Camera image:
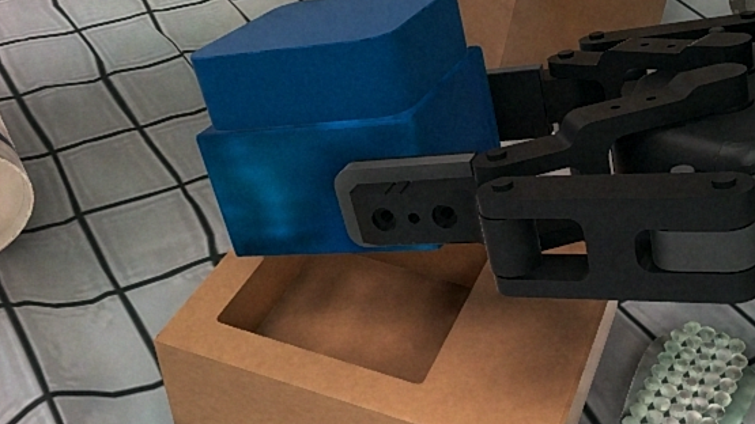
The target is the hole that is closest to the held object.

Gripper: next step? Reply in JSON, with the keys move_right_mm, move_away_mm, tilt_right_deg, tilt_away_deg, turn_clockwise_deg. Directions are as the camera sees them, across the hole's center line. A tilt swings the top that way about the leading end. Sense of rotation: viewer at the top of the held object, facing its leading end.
{"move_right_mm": -4.6, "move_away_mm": -9.2, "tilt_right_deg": 13, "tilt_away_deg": -17, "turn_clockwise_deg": 4}
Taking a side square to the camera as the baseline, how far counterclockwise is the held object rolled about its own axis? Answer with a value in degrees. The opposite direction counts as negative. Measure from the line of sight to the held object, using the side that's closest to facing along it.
-28.4
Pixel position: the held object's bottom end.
(377, 203)
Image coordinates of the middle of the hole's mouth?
(364, 279)
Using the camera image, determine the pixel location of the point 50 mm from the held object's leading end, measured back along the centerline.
(334, 42)
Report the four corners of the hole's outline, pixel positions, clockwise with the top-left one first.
(317, 192), (496, 242), (421, 385), (214, 320)
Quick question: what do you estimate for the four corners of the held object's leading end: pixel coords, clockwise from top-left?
(233, 257), (328, 167), (504, 155), (440, 250)
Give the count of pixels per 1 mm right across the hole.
3.3
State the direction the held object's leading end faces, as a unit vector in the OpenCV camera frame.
[0.17, 0.89, 0.43]
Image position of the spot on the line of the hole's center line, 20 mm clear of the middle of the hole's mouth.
(362, 230)
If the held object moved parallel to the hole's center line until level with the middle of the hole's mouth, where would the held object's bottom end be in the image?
(378, 258)
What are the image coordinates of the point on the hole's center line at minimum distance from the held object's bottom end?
(362, 223)
